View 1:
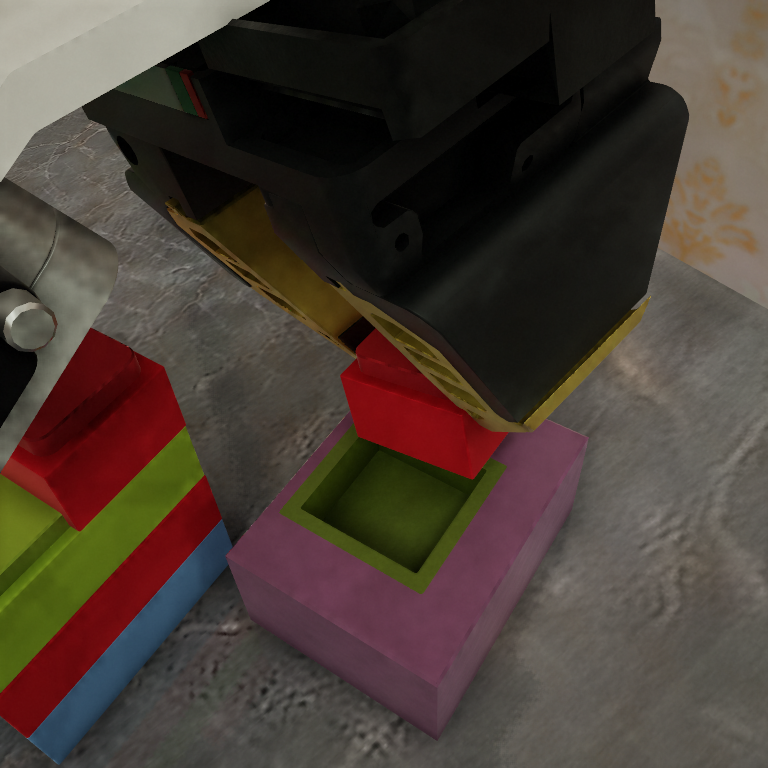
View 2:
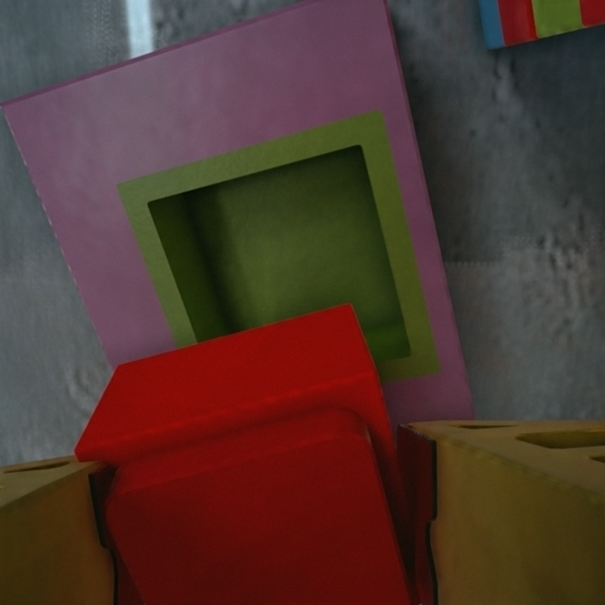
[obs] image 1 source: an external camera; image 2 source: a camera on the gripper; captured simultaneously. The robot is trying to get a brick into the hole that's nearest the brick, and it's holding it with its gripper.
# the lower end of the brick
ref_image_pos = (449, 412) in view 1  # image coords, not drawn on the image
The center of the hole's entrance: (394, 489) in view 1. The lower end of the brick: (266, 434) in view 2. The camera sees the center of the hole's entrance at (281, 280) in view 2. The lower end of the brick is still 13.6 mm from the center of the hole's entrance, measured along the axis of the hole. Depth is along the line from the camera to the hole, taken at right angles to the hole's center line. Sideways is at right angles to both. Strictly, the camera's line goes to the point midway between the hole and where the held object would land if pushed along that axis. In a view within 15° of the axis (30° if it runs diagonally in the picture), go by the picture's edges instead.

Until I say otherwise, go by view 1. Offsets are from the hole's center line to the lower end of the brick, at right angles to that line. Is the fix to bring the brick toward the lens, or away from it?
Toward the lens, 11.9 mm.

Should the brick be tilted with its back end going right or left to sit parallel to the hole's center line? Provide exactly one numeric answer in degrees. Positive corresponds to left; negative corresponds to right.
-8.0

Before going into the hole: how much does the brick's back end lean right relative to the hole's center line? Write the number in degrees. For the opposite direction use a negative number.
-8.0
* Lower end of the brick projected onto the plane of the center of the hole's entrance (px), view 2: (283, 386)

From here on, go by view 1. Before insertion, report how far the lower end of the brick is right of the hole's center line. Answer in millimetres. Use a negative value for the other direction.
13.3
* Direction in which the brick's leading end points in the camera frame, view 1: [0.19, 0.75, 0.64]
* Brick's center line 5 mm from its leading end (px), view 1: (446, 397)
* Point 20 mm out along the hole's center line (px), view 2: (251, 335)

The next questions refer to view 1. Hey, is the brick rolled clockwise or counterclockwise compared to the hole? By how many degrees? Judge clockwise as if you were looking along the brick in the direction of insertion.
Clockwise, 1.0°

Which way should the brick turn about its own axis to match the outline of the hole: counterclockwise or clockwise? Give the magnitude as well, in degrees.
Counterclockwise, 1.0°
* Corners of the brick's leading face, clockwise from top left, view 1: (429, 356), (541, 389), (473, 480), (357, 436)
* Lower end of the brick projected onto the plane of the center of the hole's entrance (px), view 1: (448, 447)
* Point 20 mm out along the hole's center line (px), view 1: (390, 438)
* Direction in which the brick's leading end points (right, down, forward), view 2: [-0.06, -0.35, 0.93]

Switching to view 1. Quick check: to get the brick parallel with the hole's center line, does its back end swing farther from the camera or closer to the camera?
Closer

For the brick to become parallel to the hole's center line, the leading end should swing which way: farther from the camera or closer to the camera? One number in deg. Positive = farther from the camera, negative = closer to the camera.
8.3
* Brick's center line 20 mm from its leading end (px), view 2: (266, 538)

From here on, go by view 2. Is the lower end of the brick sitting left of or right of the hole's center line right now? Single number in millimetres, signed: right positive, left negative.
6.7

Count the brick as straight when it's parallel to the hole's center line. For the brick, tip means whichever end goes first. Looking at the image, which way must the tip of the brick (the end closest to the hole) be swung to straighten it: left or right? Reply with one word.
right

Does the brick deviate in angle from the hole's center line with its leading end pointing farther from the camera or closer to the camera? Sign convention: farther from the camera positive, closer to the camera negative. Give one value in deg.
4.9
